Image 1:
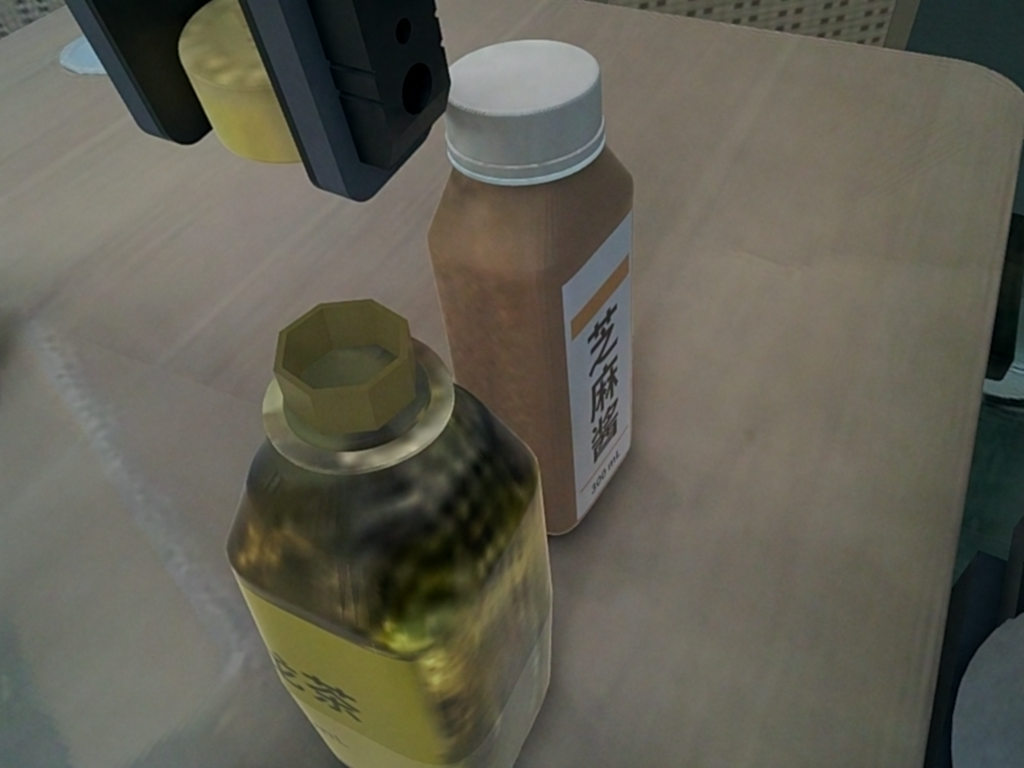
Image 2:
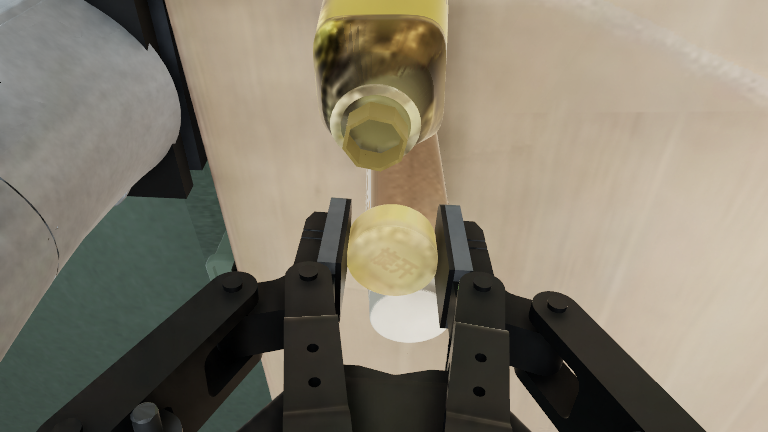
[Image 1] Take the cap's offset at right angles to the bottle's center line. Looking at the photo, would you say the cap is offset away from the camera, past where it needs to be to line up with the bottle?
Yes
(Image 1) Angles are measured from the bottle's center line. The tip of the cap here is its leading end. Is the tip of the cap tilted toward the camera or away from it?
away
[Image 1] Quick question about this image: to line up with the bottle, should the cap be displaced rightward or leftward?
It should be displaced leftward.
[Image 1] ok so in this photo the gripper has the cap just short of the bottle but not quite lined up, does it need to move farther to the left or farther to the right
farther to the left
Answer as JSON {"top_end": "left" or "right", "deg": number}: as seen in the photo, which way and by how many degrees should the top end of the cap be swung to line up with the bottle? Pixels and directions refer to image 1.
{"top_end": "right", "deg": 5}
